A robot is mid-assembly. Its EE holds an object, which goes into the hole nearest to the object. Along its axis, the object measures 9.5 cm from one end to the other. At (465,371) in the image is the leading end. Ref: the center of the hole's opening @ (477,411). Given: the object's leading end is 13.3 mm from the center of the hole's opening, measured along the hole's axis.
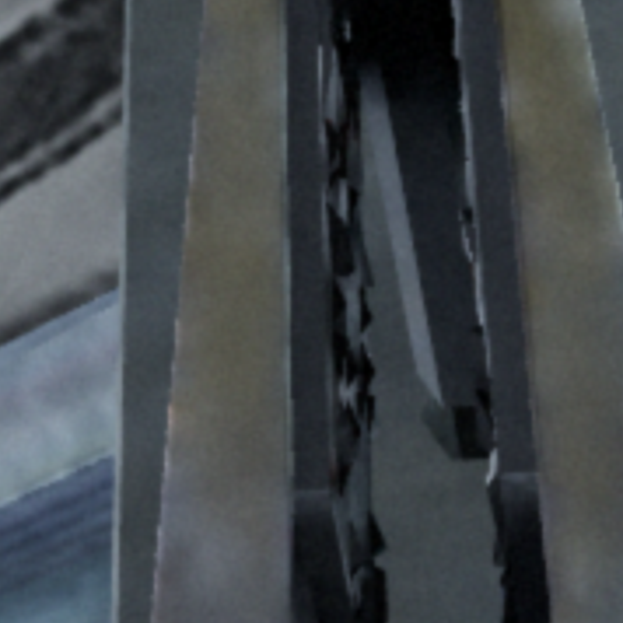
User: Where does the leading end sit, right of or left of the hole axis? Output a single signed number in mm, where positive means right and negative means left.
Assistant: -0.5
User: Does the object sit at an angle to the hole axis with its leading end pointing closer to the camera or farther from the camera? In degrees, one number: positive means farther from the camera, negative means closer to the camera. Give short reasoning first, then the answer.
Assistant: If it were straight, the object would be seen about 29° from end-on
It's seen about 28° from end-on
Its rear end leans 29 - 28 = 1° closer to the camera, so its leading end points farther from the camera
Answer: +1
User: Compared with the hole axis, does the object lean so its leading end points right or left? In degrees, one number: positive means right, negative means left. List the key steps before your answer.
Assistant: Leading end at (465,371)
50 mm back along its center line: (407,23)
If it were straight, that would be at (409,11)
The difference has a component of 4.0 px left
At about 14.81 px/mm, that's 4.0 / 14.81 = 0.3 mm
Its rear end leans asin(0.3 / 50) = 0° that way
Answer: 0
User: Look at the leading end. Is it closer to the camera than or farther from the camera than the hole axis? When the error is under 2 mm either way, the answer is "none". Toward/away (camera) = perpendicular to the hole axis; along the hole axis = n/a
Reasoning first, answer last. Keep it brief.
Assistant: Leading end at (465,371), hole at (477,411)
Gap along the axis ≈ 13.3 mm
Pushed straight in, it lands at (476,447)
Its miss has a component of 35.2 px closer to the camera
Scale that way ≈ 10.45 px/mm
Offset = 35.2 / 10.45 = 3.4 mm
Answer: Closer
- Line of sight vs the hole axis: 28°
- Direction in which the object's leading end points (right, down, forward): [0.17, 0.58, 0.79]
